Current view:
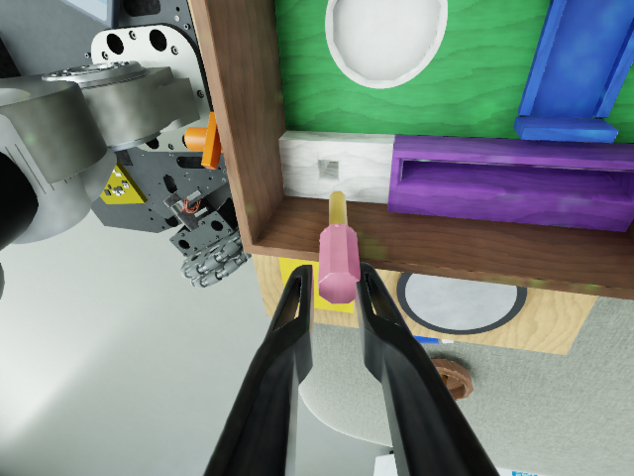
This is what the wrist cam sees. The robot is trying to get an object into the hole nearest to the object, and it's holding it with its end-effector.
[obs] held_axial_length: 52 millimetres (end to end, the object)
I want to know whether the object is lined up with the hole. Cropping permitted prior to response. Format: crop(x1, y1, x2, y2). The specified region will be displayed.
crop(270, 160, 380, 270)
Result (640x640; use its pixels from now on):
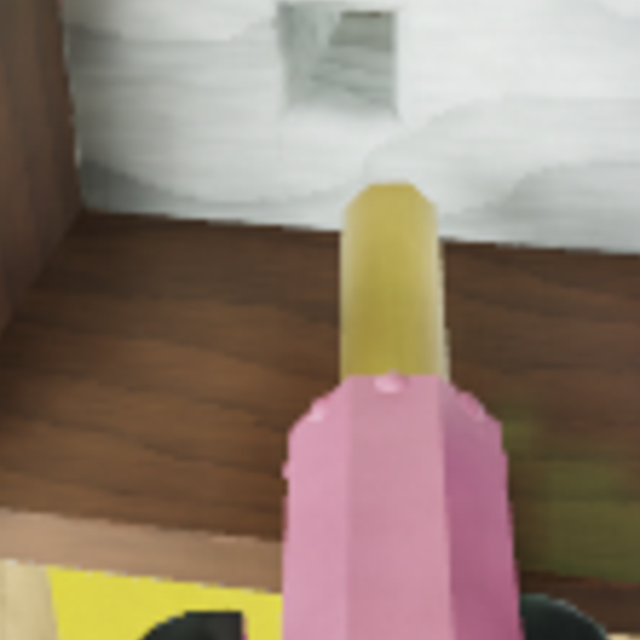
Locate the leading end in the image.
(389, 201)
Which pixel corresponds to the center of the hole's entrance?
(342, 65)
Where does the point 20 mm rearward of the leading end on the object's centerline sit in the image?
(393, 365)
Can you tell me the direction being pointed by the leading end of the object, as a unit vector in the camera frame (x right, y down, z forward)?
[0.04, -0.58, 0.82]
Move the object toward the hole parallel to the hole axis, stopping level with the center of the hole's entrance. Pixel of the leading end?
(412, 142)
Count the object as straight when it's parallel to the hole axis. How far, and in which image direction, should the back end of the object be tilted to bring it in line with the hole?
10° to the left
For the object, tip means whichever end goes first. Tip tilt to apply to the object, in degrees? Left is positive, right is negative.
-10°
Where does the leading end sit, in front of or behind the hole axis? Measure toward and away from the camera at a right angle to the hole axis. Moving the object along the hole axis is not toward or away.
Behind
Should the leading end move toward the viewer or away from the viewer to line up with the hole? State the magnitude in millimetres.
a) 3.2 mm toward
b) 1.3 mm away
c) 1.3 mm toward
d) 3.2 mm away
a
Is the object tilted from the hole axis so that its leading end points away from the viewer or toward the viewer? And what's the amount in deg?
Away, 5 deg
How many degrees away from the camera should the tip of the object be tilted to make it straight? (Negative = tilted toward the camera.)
-5°
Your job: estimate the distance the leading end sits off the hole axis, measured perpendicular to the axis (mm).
7.3 mm
